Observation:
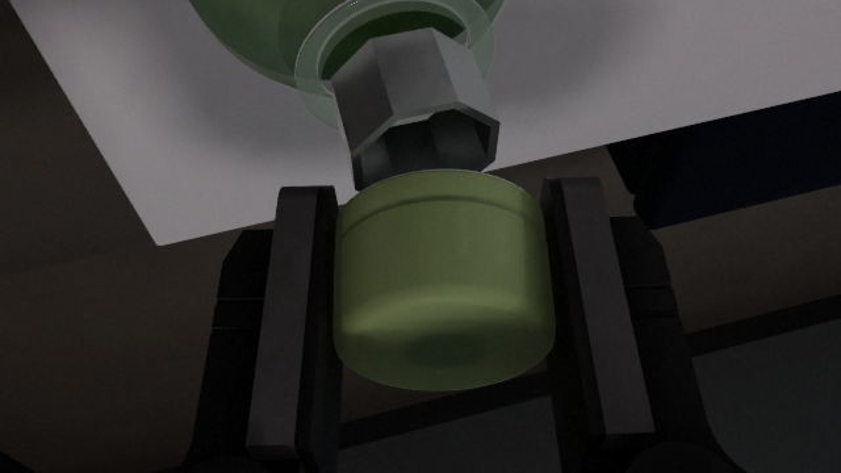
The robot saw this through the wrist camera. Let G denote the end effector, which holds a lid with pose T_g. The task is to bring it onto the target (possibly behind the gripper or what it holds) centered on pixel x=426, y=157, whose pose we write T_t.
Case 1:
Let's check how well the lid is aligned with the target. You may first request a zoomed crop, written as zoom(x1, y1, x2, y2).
zoom(220, 0, 610, 390)
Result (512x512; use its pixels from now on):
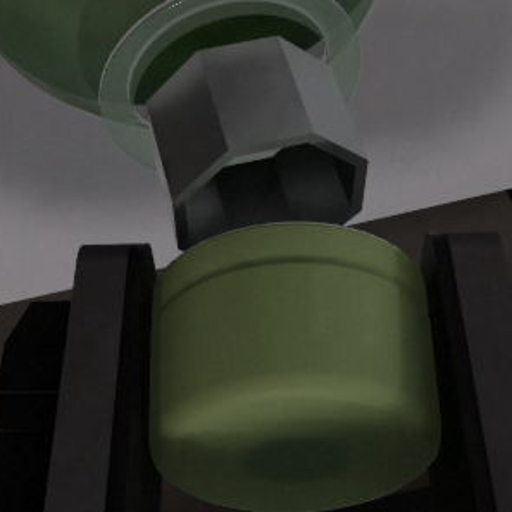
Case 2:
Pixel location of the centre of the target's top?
(271, 206)
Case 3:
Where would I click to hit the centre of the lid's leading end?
(288, 306)
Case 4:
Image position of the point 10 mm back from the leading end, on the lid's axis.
(292, 388)
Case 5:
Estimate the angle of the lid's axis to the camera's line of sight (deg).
57
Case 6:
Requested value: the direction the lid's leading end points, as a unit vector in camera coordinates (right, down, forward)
[-0.03, -0.84, 0.55]
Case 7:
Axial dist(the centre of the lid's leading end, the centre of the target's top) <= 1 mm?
no
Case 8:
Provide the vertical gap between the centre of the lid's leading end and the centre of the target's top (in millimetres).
13.4
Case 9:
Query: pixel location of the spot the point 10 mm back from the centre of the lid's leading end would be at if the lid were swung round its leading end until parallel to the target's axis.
(314, 387)
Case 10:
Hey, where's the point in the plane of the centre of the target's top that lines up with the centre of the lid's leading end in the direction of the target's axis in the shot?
(257, 208)
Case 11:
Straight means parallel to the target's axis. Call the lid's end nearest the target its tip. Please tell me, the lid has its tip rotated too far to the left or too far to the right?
Too far to the right.
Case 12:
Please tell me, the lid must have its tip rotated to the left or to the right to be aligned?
To the left.
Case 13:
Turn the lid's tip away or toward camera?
toward
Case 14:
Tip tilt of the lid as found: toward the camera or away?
As found, the tip is tilted 4° away from the camera.
